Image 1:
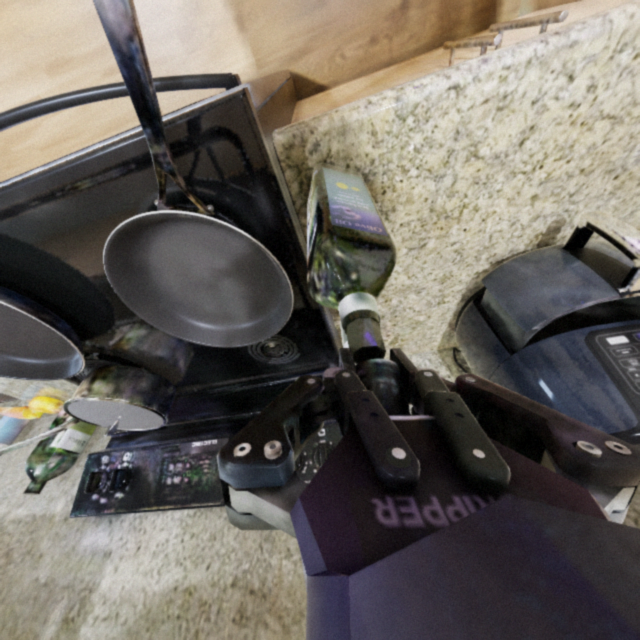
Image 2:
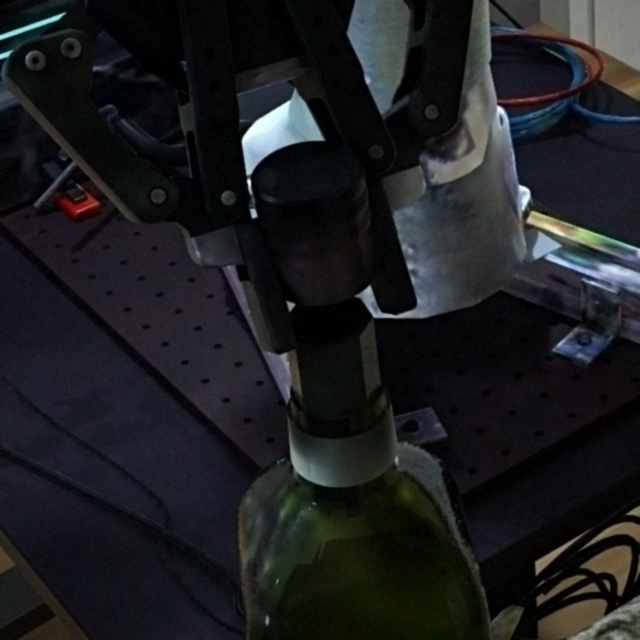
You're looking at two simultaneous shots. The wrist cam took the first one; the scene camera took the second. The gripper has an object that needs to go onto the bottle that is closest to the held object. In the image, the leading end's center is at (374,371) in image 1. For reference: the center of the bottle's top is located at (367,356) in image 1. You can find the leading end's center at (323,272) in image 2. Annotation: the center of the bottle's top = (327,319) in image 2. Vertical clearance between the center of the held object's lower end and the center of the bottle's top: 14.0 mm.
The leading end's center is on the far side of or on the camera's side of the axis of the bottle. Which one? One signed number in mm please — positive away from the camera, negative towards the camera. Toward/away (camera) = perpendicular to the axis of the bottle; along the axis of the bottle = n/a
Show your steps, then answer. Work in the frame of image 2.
Image 2: leading end at (323,272), bottle at (327,319)
Image 1: leading end at (374,371), bottle at (367,356)
Let g be the gap along the axis, d the offset away from image 2's camera, and s the offset to the right in image 2
s ≈ 0.5 mm
In image 2 it looks 13.3 mm out along the axis: 0.8 g + 0.6 d = 13.3
In image 1 it looks 10.3 mm out along the axis: 0.85 g - 0.47 d + 0.26 s = 10.3
Solving: g = 13.9 mm, d = 3.6 mm
=> +3.6
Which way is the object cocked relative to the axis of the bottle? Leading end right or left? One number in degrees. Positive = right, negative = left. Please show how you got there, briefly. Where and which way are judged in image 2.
Leading end at (323,272)
30 mm back along its center line: (308,183)
If it were straight, that would be at (311,182)
The difference has a component of 3.7 px left
At about 3.71 px/mm, that's 3.7 / 3.71 = 1.0 mm
Its tail end leans asin(1.0 / 30) = 2° that way, so its leading end points right
=> +2
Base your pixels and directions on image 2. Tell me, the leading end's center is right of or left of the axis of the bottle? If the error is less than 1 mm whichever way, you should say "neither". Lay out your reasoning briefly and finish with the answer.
Leading end at (323,272), bottle at (327,319)
Gap along the axis ≈ 14.0 mm
Pushed straight on, it lands at (328,311)
Its miss has a component of 1.9 px right
Scale that way ≈ 3.52 px/mm
Offset = 1.9 / 3.52 = 0.5 mm
=> neither
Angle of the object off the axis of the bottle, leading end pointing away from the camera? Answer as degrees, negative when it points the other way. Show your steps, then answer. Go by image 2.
If it were straight, the object would be seen about 55° from end-on
It's seen about 54° from end-on
Its tail end leans 55 - 54 = 1° towards the camera, so its leading end points away from the camera
=> +1
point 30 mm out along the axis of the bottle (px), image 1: (376,397)
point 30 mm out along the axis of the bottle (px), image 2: (316,232)
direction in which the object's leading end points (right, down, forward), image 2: [0.14, 0.78, 0.61]
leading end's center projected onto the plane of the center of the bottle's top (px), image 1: (370,353)
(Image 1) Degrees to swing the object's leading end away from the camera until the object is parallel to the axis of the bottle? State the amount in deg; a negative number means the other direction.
-1
